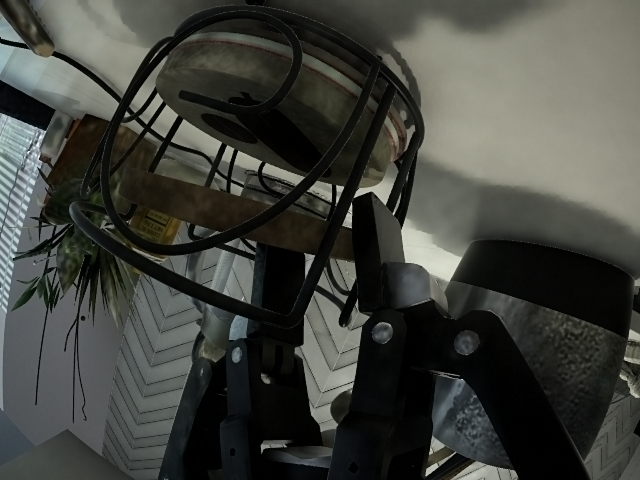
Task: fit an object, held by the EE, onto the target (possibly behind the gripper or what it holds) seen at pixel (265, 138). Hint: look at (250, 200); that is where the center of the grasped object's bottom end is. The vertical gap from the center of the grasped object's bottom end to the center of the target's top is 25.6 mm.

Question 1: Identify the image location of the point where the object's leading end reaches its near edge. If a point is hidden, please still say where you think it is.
(256, 200)

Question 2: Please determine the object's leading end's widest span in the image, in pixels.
260

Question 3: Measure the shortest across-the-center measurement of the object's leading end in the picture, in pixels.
3

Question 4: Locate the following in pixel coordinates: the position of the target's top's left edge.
(157, 94)

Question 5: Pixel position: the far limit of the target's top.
(257, 159)

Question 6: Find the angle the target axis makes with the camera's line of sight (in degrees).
75

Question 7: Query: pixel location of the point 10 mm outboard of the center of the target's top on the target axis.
(254, 160)

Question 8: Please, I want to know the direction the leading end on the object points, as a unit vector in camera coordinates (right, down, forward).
[0.27, -0.96, -0.05]

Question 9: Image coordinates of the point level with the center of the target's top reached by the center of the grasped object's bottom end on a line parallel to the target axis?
(276, 141)

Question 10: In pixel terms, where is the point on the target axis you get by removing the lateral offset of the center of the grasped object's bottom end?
(239, 196)

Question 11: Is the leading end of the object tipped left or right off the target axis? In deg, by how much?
7 degrees left

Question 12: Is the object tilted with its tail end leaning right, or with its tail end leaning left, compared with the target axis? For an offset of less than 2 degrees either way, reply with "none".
Right

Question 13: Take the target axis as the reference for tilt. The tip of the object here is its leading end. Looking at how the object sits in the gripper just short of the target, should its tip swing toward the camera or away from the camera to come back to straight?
Its tip should swing 3° away from the camera.

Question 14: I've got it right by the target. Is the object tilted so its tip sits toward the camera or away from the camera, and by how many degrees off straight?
Tip toward the camera, 3°

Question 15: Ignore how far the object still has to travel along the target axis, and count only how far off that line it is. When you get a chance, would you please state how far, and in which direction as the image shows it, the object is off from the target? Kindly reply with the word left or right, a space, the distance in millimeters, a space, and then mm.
right 4.9 mm

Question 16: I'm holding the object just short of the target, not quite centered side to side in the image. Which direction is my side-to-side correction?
Leftward.

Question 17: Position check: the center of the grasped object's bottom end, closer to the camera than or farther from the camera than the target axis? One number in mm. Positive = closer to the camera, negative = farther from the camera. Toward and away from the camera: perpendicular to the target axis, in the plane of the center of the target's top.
+2.2
